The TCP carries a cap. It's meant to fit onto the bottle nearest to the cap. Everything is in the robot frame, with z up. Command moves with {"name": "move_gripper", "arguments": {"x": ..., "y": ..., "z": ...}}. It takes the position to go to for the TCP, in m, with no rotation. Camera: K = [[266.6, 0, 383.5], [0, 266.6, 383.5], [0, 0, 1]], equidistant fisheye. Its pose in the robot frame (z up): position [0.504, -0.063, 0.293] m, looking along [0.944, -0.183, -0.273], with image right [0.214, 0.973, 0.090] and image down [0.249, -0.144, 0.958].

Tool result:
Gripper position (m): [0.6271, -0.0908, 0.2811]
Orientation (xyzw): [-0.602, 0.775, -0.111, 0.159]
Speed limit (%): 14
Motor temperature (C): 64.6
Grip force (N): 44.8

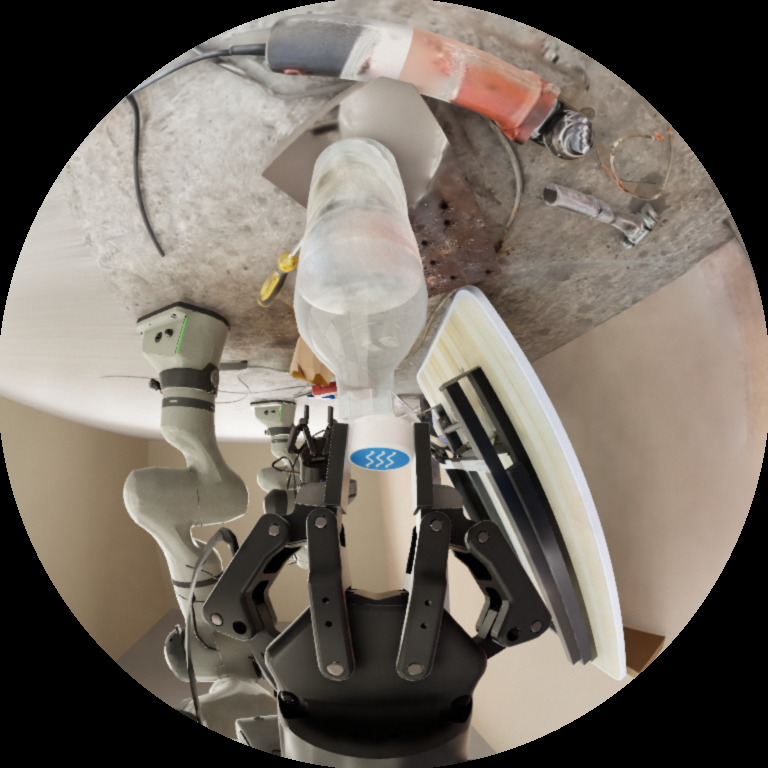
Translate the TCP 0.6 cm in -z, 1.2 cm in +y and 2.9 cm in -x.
{"name": "move_gripper", "arguments": {"x": 0.5981, "y": -0.0788, "z": 0.2751}}
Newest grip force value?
44.8 N
